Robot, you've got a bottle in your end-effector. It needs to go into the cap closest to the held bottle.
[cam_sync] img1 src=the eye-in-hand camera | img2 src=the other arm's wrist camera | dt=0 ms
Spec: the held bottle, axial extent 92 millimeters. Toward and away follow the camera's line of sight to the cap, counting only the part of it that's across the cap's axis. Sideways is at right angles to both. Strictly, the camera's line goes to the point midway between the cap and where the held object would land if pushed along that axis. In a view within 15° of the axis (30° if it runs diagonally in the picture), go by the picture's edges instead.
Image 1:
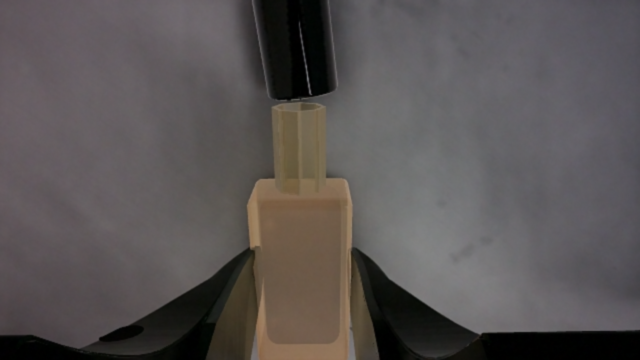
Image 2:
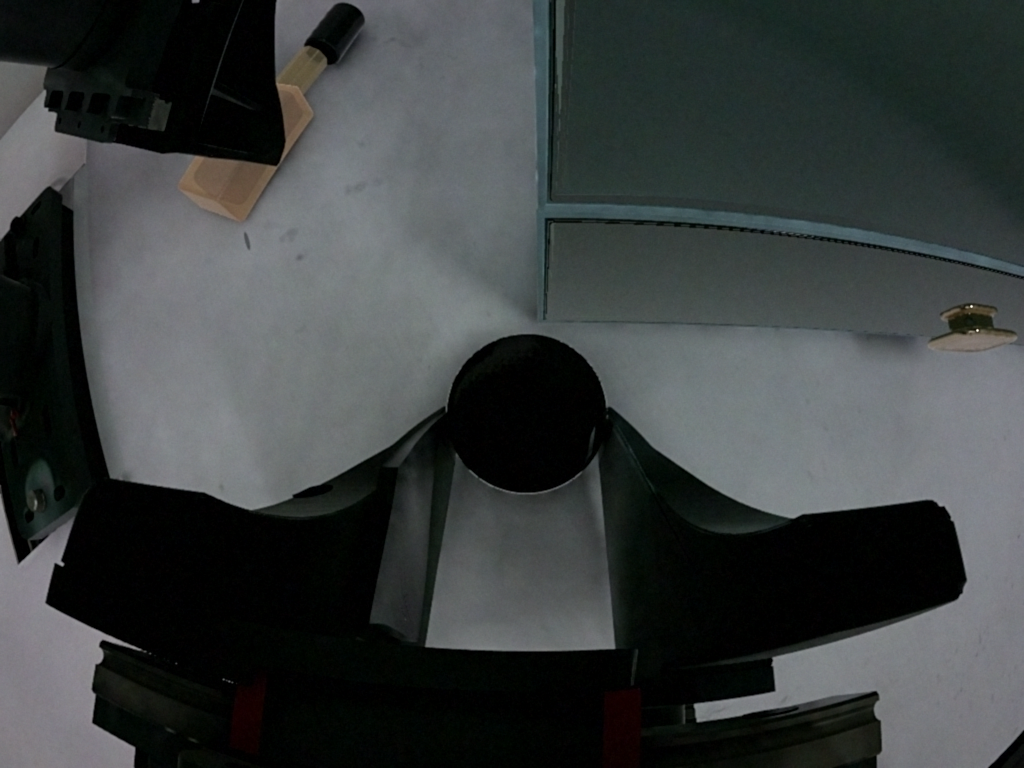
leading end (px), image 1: x=298, y=106
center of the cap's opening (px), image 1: x=303, y=93
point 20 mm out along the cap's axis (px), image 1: x=312, y=155
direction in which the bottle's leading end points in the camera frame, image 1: [-0.01, -0.94, -0.35]
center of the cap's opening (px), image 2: x=321, y=52
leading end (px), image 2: x=314, y=56
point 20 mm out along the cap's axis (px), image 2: x=302, y=80
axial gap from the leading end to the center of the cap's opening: 3.7 mm
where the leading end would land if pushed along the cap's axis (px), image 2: x=317, y=51
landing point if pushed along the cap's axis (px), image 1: x=297, y=94
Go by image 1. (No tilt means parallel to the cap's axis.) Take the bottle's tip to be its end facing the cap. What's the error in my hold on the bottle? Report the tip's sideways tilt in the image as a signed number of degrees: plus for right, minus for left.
7°
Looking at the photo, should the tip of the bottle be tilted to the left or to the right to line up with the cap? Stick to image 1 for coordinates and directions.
To the left.
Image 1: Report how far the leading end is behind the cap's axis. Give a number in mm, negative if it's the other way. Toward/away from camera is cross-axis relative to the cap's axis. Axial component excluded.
-0.3
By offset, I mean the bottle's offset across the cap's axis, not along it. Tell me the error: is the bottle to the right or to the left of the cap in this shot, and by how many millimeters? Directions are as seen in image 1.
To the left, 2.0 millimeters
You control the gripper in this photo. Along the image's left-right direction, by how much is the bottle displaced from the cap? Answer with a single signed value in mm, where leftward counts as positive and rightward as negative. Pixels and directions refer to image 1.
+2.0 mm
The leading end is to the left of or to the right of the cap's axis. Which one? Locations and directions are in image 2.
left
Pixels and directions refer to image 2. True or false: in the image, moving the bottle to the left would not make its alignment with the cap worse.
False
